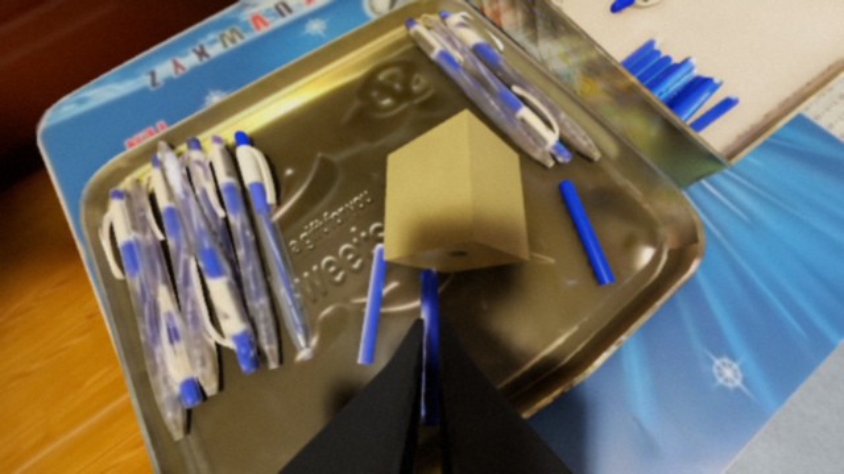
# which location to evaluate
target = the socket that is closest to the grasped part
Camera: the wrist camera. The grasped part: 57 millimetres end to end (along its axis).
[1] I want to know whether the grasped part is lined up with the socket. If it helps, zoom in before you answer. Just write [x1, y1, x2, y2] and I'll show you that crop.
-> [350, 230, 490, 370]
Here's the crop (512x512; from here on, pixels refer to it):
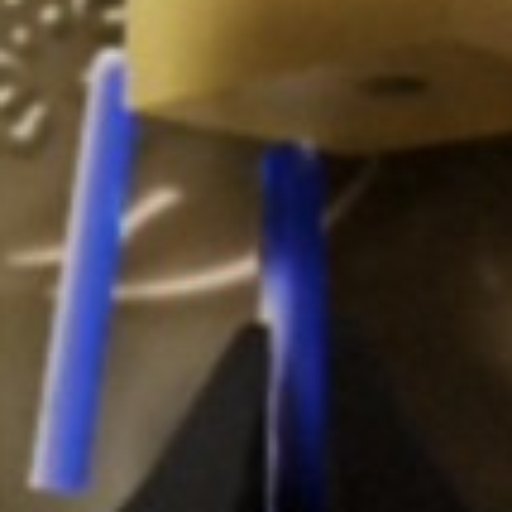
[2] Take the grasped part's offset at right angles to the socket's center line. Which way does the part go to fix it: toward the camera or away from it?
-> Toward the camera, 7.9 mm.
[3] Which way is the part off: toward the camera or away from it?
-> Away from the camera, 7.9 mm.
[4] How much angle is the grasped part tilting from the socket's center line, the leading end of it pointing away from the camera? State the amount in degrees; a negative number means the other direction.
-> -9
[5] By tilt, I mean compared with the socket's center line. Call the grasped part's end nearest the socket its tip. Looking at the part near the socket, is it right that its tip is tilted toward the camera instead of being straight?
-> Yes
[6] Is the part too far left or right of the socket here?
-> left
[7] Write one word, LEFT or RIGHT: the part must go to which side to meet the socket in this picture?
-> RIGHT
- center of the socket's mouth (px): [390, 86]
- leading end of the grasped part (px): [289, 140]
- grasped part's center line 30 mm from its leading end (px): [291, 428]
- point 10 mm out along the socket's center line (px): [393, 184]
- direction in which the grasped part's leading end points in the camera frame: [0.00, -0.99, 0.14]
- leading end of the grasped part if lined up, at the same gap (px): [391, 124]
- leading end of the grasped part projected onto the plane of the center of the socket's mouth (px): [289, 104]
